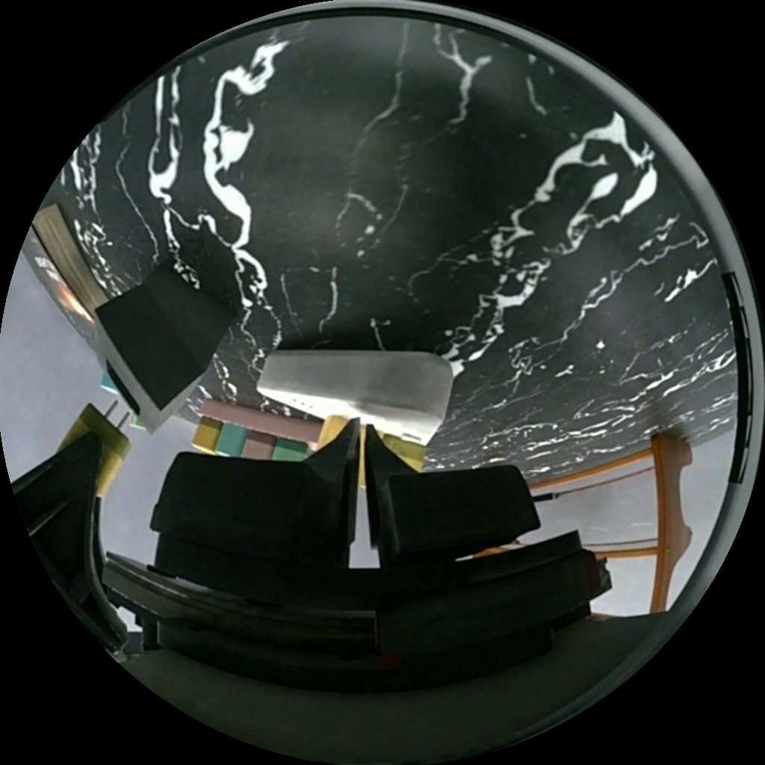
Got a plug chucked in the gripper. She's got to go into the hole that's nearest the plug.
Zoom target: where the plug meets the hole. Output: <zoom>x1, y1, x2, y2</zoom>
<zoom>50, 350, 170, 470</zoom>
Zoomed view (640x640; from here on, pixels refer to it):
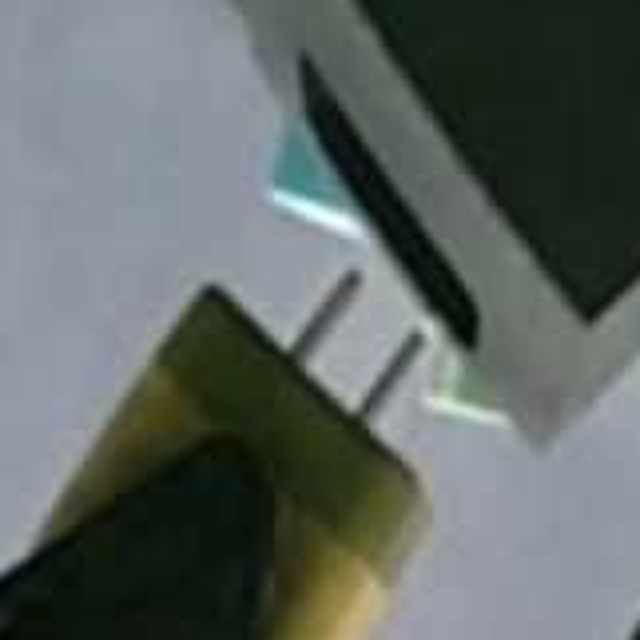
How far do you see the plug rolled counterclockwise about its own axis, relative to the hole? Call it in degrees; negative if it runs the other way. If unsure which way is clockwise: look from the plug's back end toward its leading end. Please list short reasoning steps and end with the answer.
Across its leading end, its midline runs from (356, 270) to (427, 337)
Matched to the hole, that would run from (355, 268) to (427, 339)
So it's rolled about 6° counterclockwise
Answer: 6
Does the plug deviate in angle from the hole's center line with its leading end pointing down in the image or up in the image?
up
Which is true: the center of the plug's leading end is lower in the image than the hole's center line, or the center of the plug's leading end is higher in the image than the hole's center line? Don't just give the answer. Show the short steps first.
Leading end at (391, 304), hole at (383, 208)
Gap along the axis ≈ 4.3 mm
Pushed straight in, it lands at (413, 283)
Its miss has a component of 77.5 px down in the image
Scale that way ≈ 7.61 px/mm
Offset = 77.5 / 7.61 = 10.2 mm
Answer: lower
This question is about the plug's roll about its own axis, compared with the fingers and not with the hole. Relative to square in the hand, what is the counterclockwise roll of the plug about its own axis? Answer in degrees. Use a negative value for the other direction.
8
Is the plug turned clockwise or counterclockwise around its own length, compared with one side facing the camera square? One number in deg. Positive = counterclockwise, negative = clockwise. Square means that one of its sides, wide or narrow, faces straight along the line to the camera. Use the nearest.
17
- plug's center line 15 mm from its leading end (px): (328, 391)
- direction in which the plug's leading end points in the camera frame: [0.19, -0.69, 0.69]
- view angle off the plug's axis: 80°
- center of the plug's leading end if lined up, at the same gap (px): (359, 228)
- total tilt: 10°
